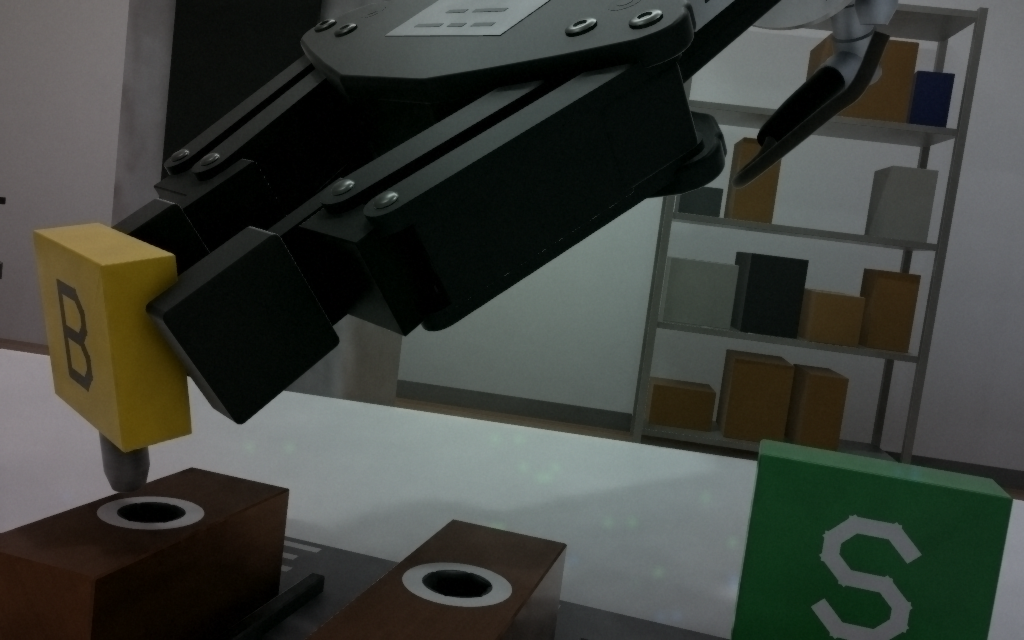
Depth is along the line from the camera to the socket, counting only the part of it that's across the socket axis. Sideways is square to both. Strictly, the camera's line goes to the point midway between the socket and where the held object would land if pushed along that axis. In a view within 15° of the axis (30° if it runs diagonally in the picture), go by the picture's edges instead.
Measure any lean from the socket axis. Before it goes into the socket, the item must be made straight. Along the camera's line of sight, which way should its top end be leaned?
Away from the camera
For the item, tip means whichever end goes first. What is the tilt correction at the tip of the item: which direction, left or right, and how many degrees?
Left, 10°
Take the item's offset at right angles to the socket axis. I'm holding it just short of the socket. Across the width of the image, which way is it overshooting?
To the left.
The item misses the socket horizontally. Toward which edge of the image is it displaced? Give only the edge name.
left
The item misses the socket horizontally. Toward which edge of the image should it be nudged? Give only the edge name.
right
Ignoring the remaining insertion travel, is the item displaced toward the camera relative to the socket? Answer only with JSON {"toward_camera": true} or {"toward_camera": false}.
{"toward_camera": false}
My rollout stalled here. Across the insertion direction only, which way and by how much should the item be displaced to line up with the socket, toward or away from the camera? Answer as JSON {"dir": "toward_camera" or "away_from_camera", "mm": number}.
{"dir": "toward_camera", "mm": 2.2}
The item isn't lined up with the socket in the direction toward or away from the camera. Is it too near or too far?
Too far
